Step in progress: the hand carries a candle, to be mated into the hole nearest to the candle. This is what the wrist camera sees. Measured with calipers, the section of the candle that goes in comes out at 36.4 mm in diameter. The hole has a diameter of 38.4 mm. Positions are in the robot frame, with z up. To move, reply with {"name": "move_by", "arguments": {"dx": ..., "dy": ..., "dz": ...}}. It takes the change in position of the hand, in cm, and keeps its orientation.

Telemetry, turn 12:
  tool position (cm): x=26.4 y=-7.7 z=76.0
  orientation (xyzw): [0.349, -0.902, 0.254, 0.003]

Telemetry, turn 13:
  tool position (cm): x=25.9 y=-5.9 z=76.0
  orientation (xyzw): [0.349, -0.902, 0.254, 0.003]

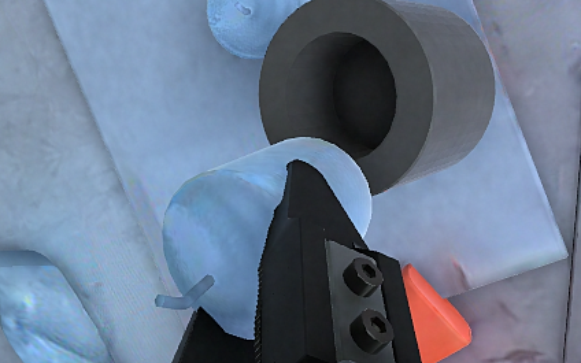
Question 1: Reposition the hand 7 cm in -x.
{"name": "move_by", "arguments": {"dx": -7.0, "dy": 0.0, "dz": 0.0}}

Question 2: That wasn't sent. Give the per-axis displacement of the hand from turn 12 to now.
x=-0.5 y=1.8 z=0.0
